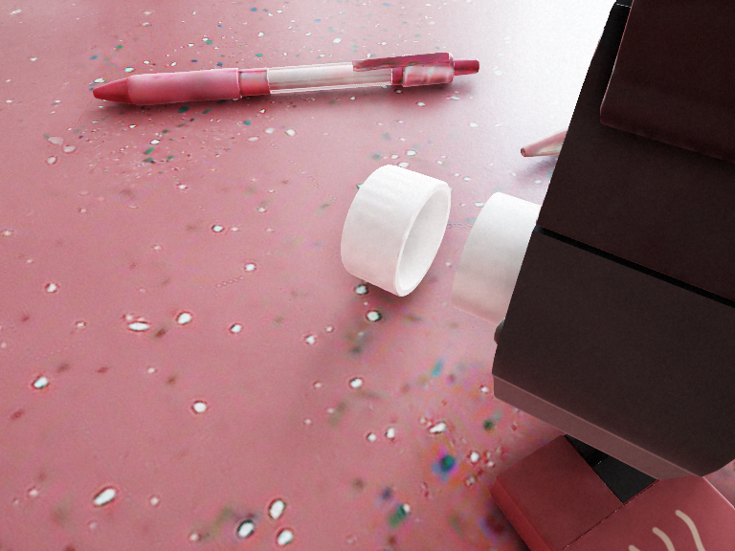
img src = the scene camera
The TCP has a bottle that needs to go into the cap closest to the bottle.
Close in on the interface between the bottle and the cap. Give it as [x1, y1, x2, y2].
[330, 80, 590, 340]
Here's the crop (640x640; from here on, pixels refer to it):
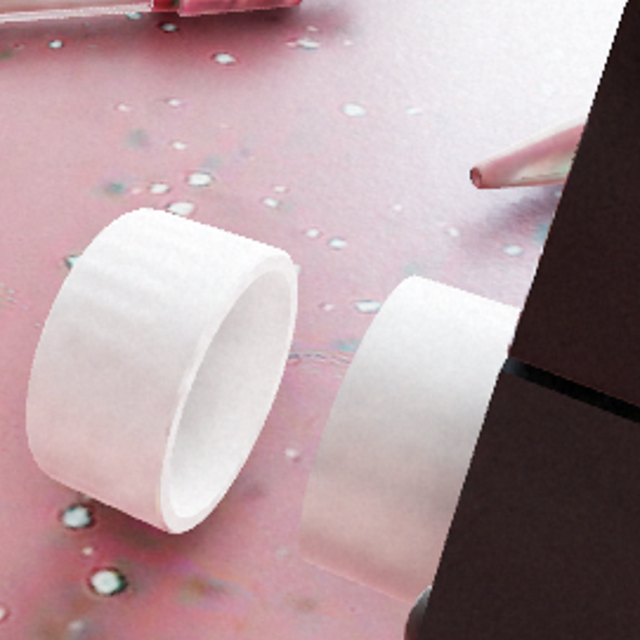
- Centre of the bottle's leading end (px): (363, 421)
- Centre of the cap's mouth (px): (232, 395)
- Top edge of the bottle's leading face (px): (419, 278)
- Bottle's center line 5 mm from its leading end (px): (418, 441)
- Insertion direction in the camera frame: [-0.86, -0.37, 0.36]
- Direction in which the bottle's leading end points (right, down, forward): [-0.86, -0.36, 0.36]
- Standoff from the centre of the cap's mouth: 1.6 cm
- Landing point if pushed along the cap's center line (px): (194, 355)
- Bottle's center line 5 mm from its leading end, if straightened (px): (418, 442)
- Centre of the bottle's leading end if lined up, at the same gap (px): (384, 455)
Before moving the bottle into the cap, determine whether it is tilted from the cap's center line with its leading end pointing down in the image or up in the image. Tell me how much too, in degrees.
1° down
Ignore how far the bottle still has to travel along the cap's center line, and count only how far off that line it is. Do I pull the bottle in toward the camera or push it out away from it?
Push it out away from the camera, 15 mm.
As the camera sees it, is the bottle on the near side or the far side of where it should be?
the near side
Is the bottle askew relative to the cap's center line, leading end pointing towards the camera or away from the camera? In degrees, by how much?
0°
